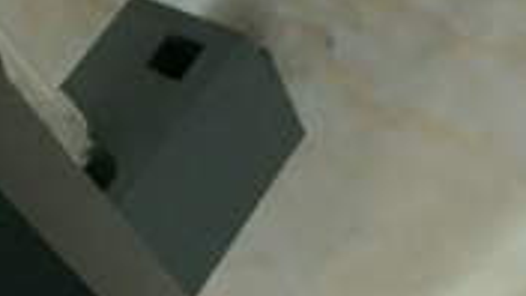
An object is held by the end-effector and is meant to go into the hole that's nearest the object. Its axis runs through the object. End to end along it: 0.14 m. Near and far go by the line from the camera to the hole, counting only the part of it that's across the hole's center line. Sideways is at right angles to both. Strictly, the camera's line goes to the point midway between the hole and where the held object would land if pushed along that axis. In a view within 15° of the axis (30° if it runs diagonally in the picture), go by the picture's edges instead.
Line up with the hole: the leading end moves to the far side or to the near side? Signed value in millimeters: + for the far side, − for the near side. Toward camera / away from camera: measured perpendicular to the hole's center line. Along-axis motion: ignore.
1.6
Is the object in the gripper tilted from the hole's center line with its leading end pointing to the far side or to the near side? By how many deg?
far side, 0.5°
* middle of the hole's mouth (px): [84, 174]
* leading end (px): [70, 153]
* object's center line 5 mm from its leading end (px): [60, 141]
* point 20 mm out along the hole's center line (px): [43, 124]
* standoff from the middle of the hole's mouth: 9.6 mm
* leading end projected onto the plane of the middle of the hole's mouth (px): [90, 177]
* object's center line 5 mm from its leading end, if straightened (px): [60, 140]
